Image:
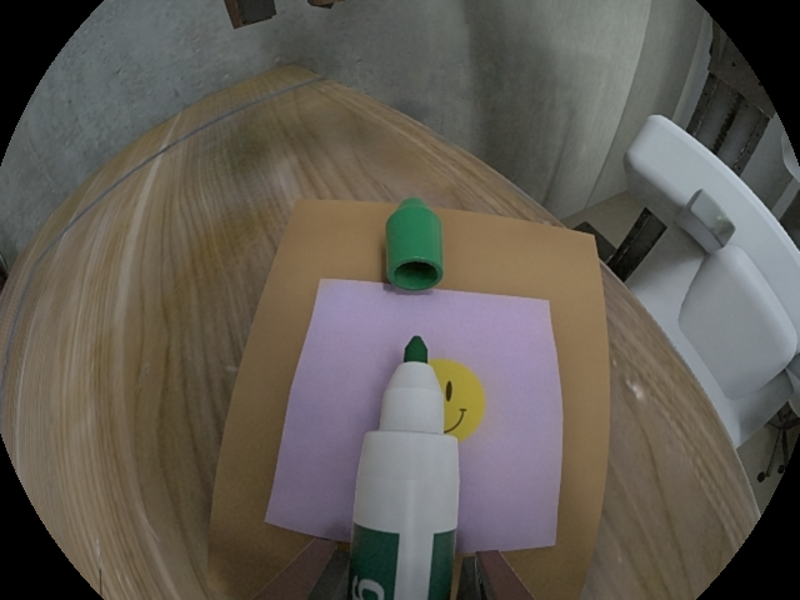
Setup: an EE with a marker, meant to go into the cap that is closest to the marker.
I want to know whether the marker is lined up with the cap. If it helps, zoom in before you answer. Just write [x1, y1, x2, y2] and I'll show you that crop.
[210, 190, 600, 580]
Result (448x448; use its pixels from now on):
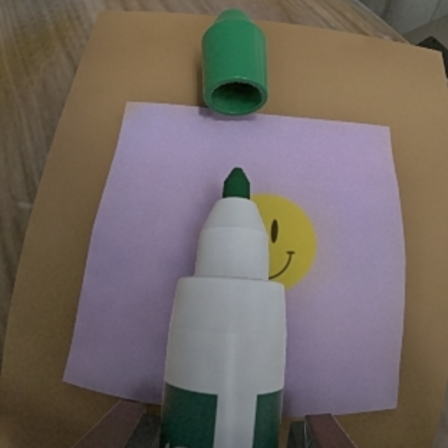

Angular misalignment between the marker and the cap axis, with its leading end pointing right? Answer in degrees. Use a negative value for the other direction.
3.9

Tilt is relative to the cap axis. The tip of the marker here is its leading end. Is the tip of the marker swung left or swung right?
It's swung right.

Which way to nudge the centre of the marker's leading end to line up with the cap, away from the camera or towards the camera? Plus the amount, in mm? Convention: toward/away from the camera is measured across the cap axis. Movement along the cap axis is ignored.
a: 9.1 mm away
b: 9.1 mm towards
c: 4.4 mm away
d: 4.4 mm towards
a

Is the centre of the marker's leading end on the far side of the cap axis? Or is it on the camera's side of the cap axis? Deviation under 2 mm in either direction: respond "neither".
Camera's side

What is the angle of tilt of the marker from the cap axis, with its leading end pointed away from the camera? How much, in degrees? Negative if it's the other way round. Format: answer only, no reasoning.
2.7

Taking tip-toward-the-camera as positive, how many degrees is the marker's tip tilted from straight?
-2.7 degrees
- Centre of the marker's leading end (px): [237, 168]
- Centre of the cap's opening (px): [236, 98]
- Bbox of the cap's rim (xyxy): [210, 82, 261, 113]
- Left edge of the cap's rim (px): [210, 99]
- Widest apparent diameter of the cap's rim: 51 px
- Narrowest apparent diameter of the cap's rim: 30 px
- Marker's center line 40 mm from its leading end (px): [222, 397]
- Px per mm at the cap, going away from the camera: 2.4
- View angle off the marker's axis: 63.2°
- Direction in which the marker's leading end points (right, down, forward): [0.07, -0.83, 0.56]
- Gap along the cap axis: 22.5 mm
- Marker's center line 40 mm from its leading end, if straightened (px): [240, 395]
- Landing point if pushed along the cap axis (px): [234, 74]
